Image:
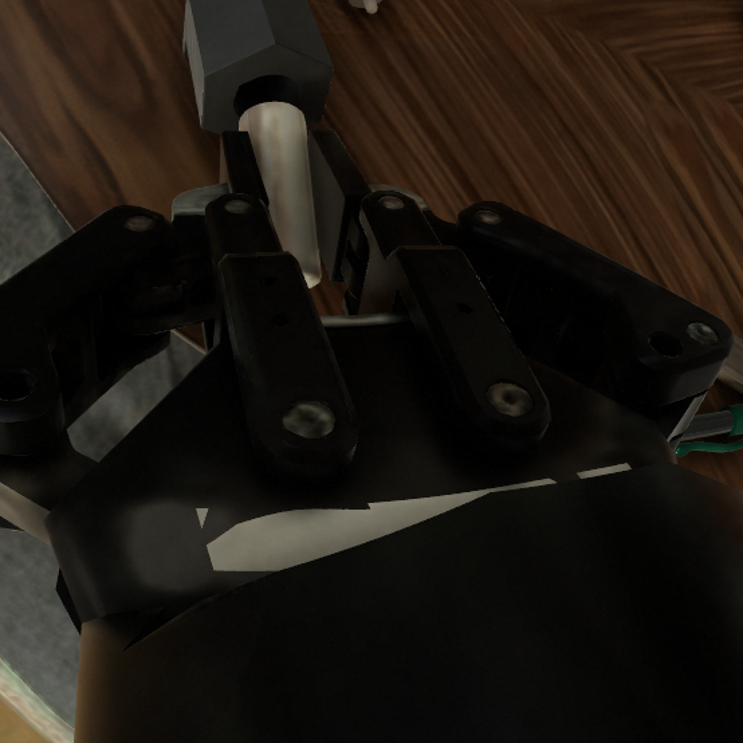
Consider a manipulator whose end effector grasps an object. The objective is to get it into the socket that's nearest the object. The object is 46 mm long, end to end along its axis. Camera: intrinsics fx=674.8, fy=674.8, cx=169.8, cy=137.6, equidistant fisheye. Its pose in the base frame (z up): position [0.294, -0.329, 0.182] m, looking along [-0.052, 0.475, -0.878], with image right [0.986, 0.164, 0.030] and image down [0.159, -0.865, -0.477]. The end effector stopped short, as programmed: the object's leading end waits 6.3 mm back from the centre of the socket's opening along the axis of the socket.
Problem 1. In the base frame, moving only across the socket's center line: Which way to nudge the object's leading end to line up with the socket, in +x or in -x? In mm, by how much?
+x, 0.2 mm
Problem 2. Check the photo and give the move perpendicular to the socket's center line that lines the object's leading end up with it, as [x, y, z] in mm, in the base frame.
[0.2, 0.1, 0.3]
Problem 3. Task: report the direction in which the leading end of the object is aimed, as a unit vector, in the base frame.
[-0.17, 0.99, -0.03]
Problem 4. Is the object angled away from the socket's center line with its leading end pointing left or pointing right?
Right
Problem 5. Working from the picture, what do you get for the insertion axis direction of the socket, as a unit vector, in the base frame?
[-0.25, 0.94, -0.23]
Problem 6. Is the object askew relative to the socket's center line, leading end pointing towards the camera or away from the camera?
Towards
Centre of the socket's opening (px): [266, 99]
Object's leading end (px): [270, 117]
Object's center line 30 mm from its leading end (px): [279, 222]
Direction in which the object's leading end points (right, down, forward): [-0.01, -0.87, 0.50]
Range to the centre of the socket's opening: 18.3 cm
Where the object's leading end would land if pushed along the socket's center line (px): [265, 100]
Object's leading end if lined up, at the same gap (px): [271, 116]
